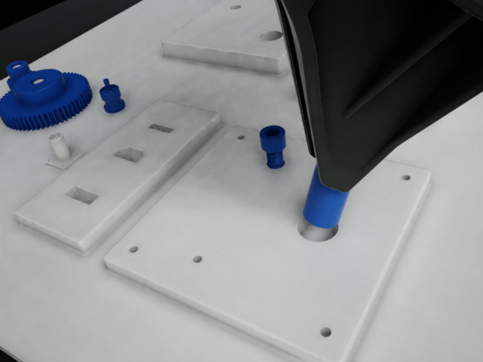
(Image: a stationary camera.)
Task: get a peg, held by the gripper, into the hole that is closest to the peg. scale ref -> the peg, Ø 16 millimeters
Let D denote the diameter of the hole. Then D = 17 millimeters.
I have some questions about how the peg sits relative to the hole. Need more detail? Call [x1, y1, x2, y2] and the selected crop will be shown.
[290, 170, 390, 270]
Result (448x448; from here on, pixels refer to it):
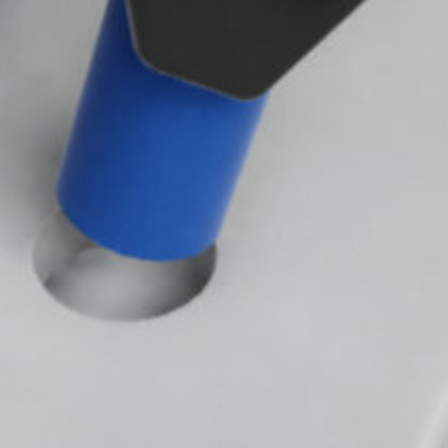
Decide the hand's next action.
Swing the peg's rear end 15° left and 2° toward the camera, pivoting on its leading end. Move the peg 1.5 mm left and 1.0 mm toward the camera. Then guide it straight in.
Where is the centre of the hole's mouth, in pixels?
[123, 252]
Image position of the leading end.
[138, 204]
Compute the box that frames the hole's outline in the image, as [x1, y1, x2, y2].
[33, 190, 215, 319]
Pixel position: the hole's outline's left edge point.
[32, 254]
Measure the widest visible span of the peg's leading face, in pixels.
172
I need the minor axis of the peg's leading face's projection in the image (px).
109
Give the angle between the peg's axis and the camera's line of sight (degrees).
50
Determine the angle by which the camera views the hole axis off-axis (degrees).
44
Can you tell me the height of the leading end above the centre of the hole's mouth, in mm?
5.4
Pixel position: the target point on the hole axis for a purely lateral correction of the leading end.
[122, 212]
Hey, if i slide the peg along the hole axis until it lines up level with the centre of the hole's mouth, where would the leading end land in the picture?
[139, 244]
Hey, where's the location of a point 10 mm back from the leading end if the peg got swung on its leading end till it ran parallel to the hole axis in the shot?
[135, 126]
